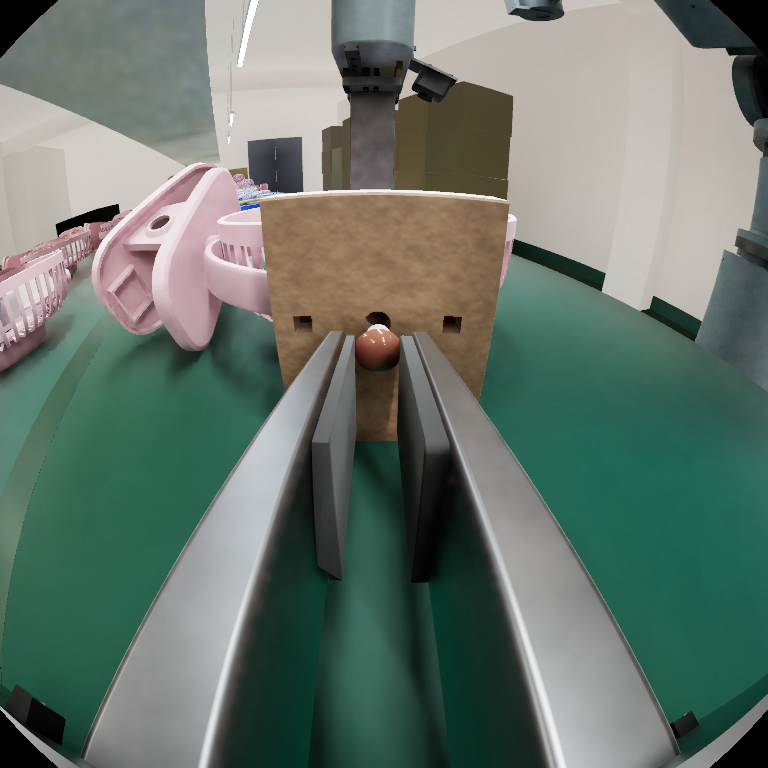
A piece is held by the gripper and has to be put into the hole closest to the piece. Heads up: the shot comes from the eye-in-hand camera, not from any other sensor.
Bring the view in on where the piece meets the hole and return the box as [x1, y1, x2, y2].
[330, 290, 430, 390]
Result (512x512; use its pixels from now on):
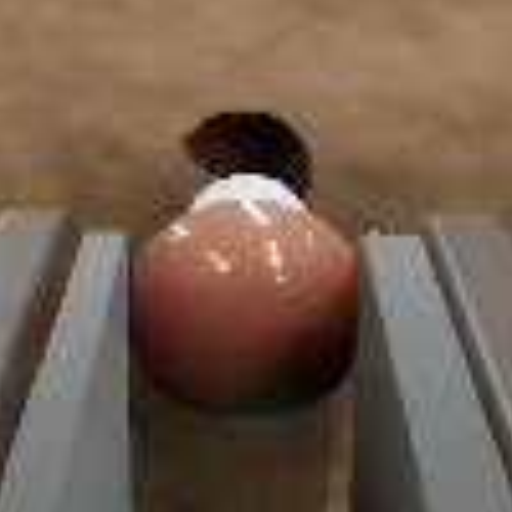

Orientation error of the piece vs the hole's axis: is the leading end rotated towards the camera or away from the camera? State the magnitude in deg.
towards, 0.1°

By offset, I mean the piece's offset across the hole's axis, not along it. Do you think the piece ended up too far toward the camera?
No

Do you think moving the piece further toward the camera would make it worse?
No
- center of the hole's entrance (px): (242,173)
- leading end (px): (247,231)
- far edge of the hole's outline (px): (241,235)
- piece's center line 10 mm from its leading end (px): (247,320)
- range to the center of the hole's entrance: 10.0 cm
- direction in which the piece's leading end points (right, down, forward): [-0.01, -0.57, 0.82]
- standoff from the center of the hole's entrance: 4 mm
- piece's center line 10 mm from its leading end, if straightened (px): (246,320)
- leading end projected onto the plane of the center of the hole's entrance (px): (248,197)
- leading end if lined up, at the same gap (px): (242,206)
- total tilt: 0.2°
